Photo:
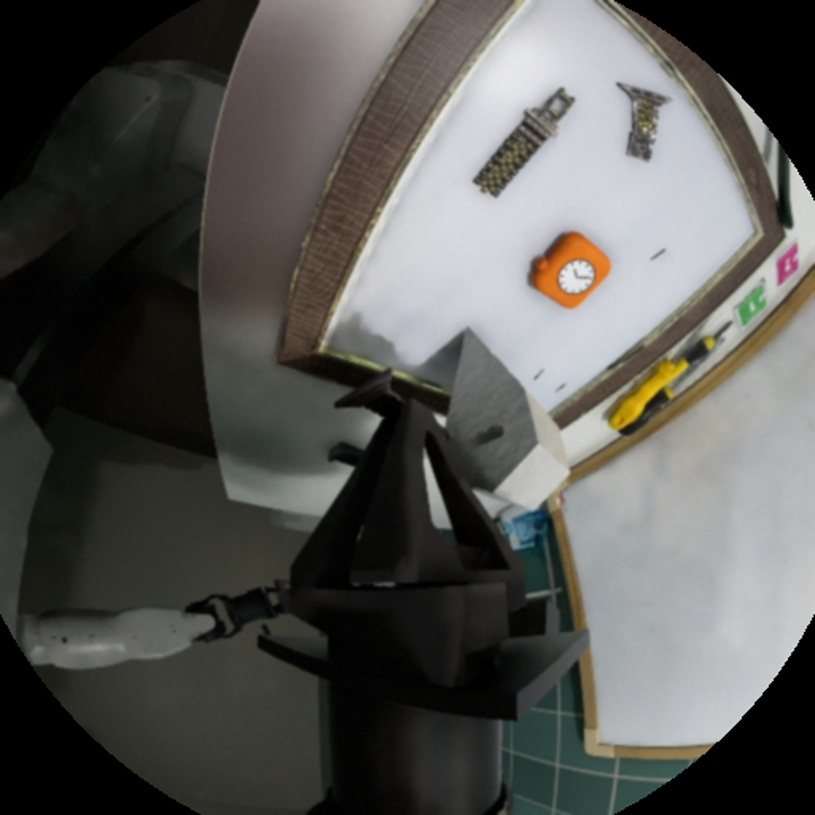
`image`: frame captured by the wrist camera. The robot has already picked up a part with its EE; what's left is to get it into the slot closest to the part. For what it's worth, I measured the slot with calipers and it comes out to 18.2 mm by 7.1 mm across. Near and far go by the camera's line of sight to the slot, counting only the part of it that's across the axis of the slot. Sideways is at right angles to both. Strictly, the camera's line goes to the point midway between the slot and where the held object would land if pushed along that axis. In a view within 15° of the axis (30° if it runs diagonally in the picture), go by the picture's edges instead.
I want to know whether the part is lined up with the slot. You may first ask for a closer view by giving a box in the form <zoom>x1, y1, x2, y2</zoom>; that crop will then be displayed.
<zoom>340, 320, 540, 520</zoom>
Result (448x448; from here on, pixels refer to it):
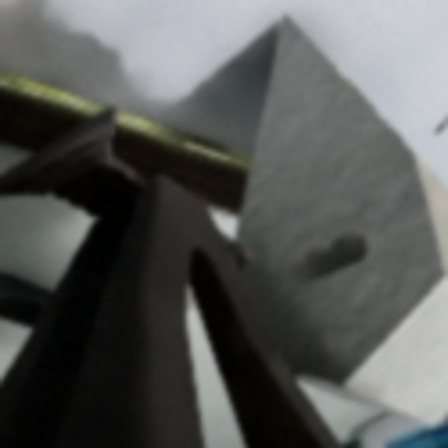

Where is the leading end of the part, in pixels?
(233, 269)

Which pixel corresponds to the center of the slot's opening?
(327, 258)

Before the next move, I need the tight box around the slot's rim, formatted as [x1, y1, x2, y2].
[289, 227, 368, 288]

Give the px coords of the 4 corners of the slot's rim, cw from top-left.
(289, 259), (363, 227), (368, 257), (292, 288)

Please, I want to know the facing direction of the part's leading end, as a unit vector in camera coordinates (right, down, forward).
[0.67, 0.43, 0.61]

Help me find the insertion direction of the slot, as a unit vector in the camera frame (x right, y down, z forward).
[0.69, 0.42, 0.59]

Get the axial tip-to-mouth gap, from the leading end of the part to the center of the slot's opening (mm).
3.2 mm

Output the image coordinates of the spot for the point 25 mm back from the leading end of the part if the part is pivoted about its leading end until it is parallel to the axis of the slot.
(155, 225)

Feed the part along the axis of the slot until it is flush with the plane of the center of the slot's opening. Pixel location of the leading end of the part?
(242, 274)

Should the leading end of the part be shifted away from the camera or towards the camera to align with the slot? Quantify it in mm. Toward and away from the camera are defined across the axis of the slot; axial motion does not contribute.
Towards, 18.2 mm

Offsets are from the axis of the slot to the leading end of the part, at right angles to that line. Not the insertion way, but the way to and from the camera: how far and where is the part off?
18.2 mm too far from the camera

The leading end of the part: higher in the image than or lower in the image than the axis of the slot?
Lower

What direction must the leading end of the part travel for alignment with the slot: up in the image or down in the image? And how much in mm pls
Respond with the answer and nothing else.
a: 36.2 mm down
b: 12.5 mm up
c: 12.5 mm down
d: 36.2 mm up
b

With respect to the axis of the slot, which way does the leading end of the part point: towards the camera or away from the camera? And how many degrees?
Away, 1.2 degrees

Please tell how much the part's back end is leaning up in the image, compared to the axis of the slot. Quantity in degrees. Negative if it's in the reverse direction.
1.1
